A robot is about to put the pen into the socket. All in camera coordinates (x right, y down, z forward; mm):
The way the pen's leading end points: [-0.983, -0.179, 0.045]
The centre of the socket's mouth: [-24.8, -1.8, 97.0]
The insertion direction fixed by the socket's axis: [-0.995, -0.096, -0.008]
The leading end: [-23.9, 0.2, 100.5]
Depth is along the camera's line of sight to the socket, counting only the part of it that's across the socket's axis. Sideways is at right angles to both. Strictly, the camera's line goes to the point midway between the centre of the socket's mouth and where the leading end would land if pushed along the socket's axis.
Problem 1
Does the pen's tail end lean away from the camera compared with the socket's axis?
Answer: No
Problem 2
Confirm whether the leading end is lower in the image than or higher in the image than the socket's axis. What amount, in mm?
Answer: 1.9 mm lower
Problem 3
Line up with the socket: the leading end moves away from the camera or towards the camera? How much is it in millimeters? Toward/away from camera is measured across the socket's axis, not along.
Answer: 3.5 mm towards
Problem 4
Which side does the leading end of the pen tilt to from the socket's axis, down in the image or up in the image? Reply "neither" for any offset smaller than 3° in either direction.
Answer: Up
